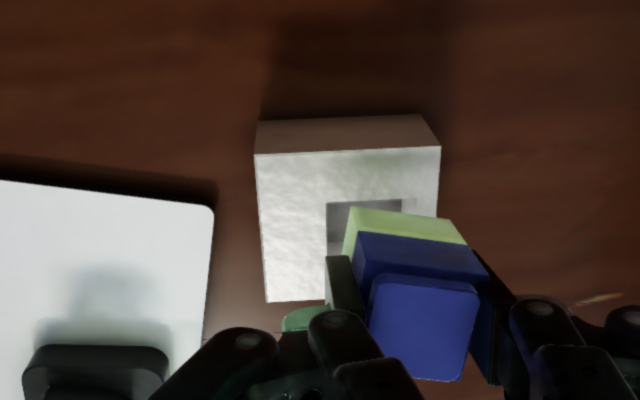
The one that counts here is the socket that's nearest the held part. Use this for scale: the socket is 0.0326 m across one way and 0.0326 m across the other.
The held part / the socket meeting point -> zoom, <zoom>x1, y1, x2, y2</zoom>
<zoom>240, 30, 610, 400</zoom>
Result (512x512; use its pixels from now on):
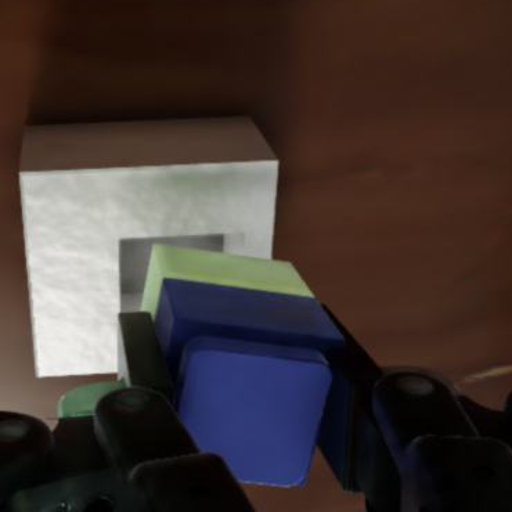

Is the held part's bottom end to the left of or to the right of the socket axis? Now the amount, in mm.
4.7 mm right

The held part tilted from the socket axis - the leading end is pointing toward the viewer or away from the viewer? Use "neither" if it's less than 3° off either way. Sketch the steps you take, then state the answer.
Leading end at (208, 316)
30 mm back along its center line: (233, 381)
If it were straight, that would be at (233, 398)
The difference has a component of 15.5 px toward the viewer
At about 4.03 px/mm, that's 15.5 / 4.03 = 3.8 mm
Its rear end leans asin(3.8 / 30) = 7° that way, so its leading end points away from the viewer
So: away

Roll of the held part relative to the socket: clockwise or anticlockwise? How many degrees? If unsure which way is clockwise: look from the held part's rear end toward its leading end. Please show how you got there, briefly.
Across its leading end, its midline runs from (140, 307) to (274, 324)
Matched to the socket, that would run from (139, 319) to (276, 312)
So it's rolled about 11° clockwise
So: 11° clockwise

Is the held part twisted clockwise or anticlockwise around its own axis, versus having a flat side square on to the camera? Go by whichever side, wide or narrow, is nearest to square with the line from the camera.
clockwise

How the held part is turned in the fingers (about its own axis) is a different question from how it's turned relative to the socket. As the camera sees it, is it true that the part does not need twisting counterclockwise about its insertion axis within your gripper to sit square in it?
No

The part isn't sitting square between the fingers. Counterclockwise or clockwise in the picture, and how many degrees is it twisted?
Clockwise, 10°

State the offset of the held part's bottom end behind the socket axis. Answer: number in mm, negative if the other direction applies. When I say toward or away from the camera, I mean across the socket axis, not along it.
-8.2

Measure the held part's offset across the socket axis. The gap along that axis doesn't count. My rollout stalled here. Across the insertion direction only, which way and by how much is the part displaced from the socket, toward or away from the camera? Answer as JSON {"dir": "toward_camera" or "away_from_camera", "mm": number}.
{"dir": "toward_camera", "mm": 8.2}

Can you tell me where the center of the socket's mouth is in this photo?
(181, 290)

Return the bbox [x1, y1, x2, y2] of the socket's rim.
[118, 232, 244, 344]

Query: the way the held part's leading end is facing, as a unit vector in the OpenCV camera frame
[-0.05, -0.33, 0.94]

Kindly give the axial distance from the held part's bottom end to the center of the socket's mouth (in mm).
27.2

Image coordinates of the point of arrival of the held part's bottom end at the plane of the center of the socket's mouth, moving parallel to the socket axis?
(190, 259)

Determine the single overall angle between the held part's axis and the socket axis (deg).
8
